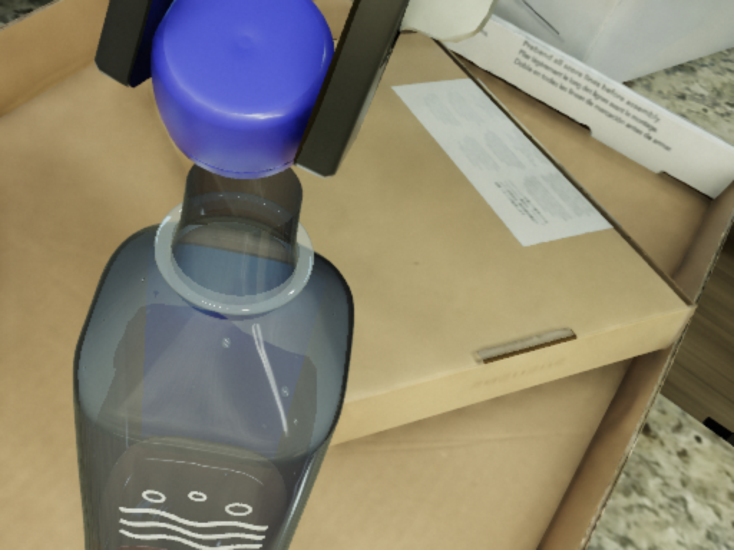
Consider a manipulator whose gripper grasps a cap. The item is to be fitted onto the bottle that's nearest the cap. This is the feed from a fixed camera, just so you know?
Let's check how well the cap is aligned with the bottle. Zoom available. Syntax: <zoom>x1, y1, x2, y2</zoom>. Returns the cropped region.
<zoom>0, 0, 410, 410</zoom>
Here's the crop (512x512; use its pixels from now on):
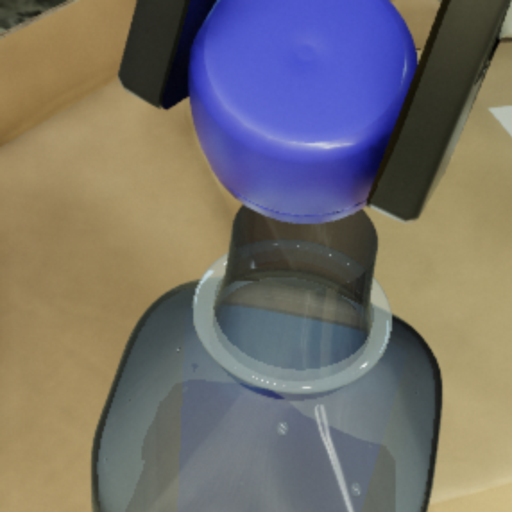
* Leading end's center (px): (304, 133)
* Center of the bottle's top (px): (306, 234)
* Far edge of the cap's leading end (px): (315, 46)
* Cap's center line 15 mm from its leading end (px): (305, 80)
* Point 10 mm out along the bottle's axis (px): (314, 186)
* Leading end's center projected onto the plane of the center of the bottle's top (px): (293, 212)
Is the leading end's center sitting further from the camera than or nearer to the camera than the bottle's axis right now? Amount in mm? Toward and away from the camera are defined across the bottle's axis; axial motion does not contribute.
Further, 4.3 mm
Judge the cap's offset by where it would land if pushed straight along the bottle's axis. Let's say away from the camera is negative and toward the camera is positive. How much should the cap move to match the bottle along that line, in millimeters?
+4.3 mm
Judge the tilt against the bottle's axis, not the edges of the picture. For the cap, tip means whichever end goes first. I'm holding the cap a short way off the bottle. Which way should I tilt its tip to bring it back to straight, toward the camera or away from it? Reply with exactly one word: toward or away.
toward
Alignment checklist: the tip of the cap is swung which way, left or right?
right
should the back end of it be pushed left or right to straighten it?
right
